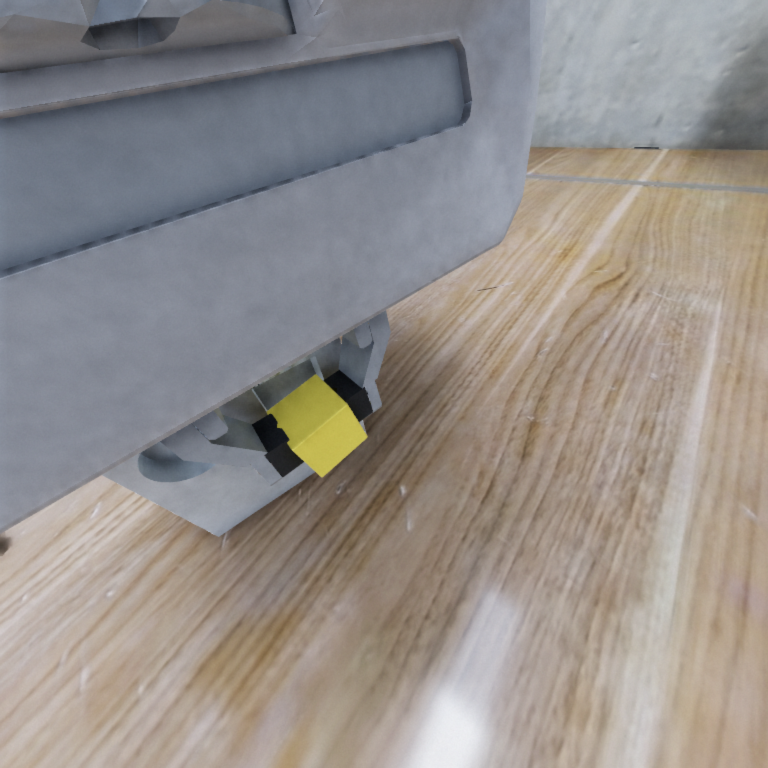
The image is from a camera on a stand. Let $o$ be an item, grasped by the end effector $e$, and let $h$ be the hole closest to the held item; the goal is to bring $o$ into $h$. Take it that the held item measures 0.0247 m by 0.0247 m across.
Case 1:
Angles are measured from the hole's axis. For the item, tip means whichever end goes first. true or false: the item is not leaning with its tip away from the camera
false
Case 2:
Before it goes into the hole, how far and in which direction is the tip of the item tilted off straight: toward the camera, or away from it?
4° away from the camera
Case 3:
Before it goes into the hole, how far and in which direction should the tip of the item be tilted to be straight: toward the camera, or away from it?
4° toward the camera
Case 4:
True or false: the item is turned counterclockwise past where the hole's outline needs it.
True
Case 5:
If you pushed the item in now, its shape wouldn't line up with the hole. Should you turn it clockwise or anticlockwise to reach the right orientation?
Turn it clockwise.
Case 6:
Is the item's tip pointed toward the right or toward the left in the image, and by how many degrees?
Toward the left, 4°
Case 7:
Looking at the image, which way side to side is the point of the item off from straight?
Left
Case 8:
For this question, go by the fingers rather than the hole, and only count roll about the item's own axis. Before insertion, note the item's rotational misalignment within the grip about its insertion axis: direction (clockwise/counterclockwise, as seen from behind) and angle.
Counterclockwise, 7°
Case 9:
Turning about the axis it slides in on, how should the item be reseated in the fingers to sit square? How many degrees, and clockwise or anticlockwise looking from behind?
7 degrees clockwise
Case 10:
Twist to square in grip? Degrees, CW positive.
+7°
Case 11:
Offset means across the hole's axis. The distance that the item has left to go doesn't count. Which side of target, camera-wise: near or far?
Far.
